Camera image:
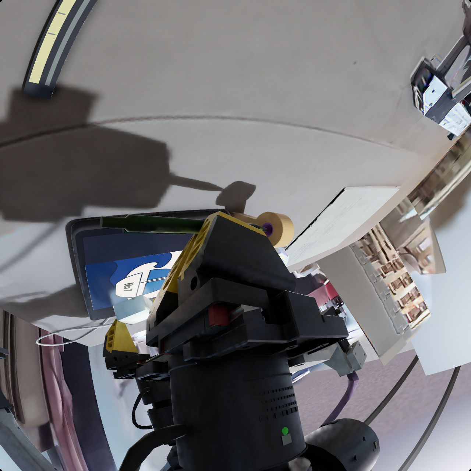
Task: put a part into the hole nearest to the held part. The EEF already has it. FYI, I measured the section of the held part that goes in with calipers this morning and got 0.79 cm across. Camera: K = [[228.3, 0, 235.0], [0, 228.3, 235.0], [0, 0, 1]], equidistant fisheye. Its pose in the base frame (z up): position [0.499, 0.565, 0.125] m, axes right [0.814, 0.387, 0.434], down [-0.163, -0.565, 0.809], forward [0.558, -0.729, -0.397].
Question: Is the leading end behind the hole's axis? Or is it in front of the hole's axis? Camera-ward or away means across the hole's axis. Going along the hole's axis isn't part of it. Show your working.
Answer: Leading end at (266, 230), hole at (267, 229)
Gap along the axis ≈ 6.1 mm
Pushed straight in, it lands at (270, 230)
Its miss has a component of 3.2 px toward the viewer
Scale that way ≈ 0.86 px/mm
Offset = 3.2 / 0.86 = 3.7 mm
Answer: in front
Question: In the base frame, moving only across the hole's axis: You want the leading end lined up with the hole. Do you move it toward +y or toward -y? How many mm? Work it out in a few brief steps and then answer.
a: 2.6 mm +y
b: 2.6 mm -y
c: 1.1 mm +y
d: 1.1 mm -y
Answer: Move toward the bottom of the picture ≈ -0.2 mm, along [-0.19, -0.61, 0.77]
Move away from the viewer ≈ 3.7 mm, along [-0.23, -0.74, -0.64]
y: -0.2 × -0.61 + 3.7 × -0.74 = -2.6 mm
Answer: b
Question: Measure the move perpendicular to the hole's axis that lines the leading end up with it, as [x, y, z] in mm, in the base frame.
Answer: [-0.8, -2.6, -2.5]
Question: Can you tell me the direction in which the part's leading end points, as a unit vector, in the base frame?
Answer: [0.96, -0.29, 0.01]
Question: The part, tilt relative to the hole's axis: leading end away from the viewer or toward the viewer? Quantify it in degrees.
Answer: toward, 1°
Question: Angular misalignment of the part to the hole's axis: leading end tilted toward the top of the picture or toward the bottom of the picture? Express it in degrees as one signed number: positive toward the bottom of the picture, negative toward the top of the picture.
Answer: 0
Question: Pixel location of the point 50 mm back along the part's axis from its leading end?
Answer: (230, 228)
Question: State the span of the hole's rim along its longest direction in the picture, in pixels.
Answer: 12 px
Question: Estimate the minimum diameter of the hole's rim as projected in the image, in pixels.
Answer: 10 px
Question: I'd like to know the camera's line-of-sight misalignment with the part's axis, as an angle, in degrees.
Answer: 34°
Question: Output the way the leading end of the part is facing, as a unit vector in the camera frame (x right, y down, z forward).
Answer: [0.67, 0.01, 0.74]
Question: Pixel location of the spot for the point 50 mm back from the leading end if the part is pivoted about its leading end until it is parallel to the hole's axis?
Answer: (230, 228)
